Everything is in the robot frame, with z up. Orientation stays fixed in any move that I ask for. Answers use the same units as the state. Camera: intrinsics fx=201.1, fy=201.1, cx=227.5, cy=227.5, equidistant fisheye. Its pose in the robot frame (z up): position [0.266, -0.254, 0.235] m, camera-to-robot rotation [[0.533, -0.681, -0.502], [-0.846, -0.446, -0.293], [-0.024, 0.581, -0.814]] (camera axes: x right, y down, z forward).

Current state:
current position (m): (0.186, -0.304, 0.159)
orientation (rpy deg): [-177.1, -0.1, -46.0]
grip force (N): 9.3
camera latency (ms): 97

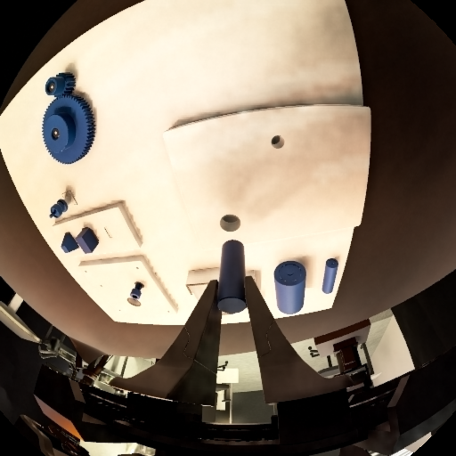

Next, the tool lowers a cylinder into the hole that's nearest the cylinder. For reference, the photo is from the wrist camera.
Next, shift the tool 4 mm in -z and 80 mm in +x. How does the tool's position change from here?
(0.080, 0.000, -0.004)
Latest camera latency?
97 ms
